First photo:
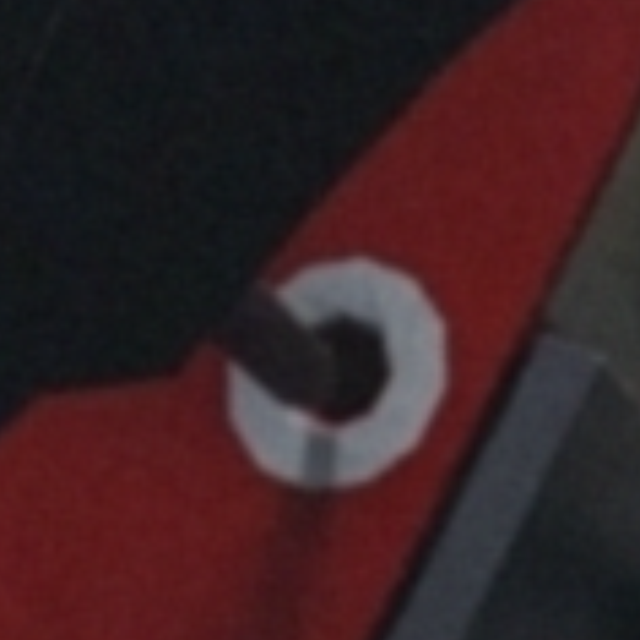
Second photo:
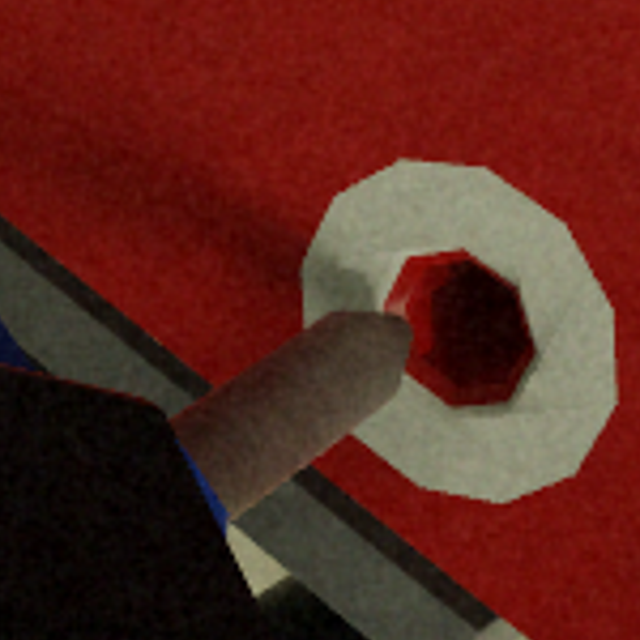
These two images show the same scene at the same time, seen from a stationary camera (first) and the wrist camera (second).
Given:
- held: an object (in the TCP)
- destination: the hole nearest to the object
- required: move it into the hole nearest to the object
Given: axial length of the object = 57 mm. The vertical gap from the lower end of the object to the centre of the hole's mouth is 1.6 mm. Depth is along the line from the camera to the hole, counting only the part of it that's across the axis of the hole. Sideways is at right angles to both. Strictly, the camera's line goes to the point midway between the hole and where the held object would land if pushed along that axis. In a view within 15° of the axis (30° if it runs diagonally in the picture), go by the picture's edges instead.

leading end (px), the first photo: [324, 396]
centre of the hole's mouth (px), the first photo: [335, 373]
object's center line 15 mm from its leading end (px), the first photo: [251, 325]
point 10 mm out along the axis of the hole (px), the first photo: [284, 332]
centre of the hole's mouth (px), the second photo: [451, 332]
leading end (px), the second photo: [397, 329]
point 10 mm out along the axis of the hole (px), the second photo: [358, 387]
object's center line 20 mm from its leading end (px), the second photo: [210, 462]
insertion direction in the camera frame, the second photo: [0.66, -0.24, 0.71]
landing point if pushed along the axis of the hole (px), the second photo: [412, 321]
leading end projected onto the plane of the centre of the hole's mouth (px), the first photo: [332, 402]

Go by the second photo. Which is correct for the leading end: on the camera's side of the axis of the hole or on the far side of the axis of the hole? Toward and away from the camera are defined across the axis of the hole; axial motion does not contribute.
far side

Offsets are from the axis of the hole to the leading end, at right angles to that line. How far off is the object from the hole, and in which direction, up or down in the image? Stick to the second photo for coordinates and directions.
2 mm up

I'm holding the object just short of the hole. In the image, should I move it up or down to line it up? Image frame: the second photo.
down

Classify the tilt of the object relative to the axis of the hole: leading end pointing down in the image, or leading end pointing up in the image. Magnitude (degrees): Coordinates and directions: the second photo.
up, 3°

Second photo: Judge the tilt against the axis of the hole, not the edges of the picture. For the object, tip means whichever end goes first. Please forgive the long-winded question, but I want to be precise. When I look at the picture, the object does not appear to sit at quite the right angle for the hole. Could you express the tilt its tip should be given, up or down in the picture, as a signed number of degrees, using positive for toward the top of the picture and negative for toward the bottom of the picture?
-3°

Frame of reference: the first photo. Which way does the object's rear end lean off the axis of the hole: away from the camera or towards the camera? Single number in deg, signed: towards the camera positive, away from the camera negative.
0
